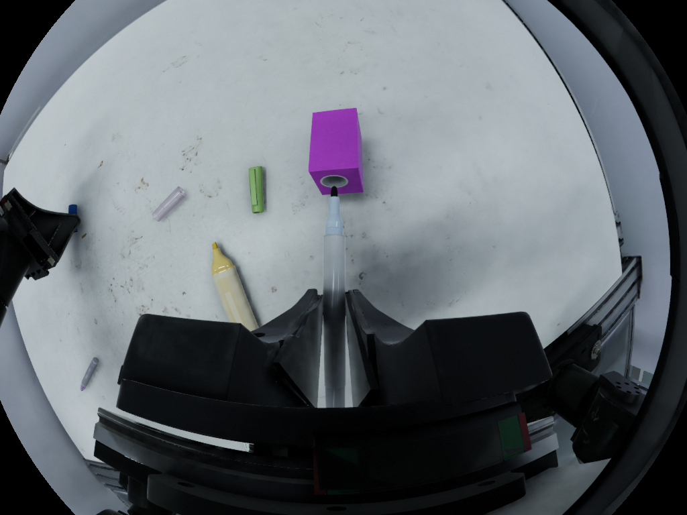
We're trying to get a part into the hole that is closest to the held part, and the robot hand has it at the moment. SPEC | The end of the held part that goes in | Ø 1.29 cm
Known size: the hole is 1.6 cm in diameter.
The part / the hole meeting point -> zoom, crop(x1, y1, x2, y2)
crop(280, 160, 400, 280)
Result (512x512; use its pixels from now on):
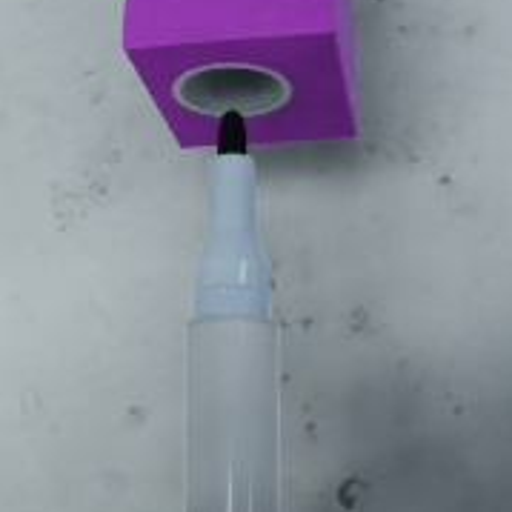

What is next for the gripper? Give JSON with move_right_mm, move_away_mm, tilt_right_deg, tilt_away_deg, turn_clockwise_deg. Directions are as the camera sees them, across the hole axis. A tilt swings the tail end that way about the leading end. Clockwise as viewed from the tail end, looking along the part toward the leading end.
{"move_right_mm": -0.1, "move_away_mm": 10.7, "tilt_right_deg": -1, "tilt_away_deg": -6, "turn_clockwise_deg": 0}
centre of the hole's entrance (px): (231, 91)
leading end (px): (232, 110)
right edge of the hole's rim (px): (283, 92)
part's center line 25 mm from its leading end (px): (231, 279)
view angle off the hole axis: 63°
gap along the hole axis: 0.86 cm
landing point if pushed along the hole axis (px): (233, 58)
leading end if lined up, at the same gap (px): (231, 141)
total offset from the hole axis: 1.07 cm
